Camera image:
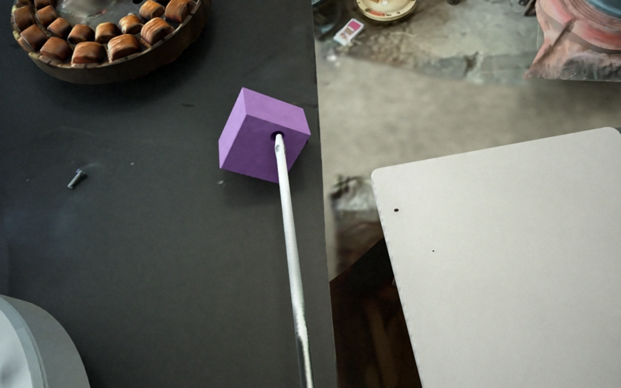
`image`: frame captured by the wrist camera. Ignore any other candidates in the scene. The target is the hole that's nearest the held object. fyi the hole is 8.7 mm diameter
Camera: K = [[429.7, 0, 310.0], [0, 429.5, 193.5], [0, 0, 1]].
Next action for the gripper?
Tilt the held object's back end 3° to the right, pivoting on its leading end. Shift the held object 0.35 cm away from the viewer. Then push it straight in.
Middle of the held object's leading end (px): (279, 136)
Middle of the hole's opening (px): (277, 137)
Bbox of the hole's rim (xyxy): [269, 130, 285, 143]
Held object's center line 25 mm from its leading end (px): (282, 164)
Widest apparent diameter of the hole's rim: 16 px
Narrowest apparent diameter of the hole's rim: 13 px
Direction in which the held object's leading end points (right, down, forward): [-0.12, -0.67, 0.73]
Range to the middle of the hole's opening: 24.2 cm
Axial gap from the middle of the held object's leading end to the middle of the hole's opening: 0.41 cm
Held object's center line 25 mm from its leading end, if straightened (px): (285, 165)
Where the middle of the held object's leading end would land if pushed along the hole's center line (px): (278, 132)
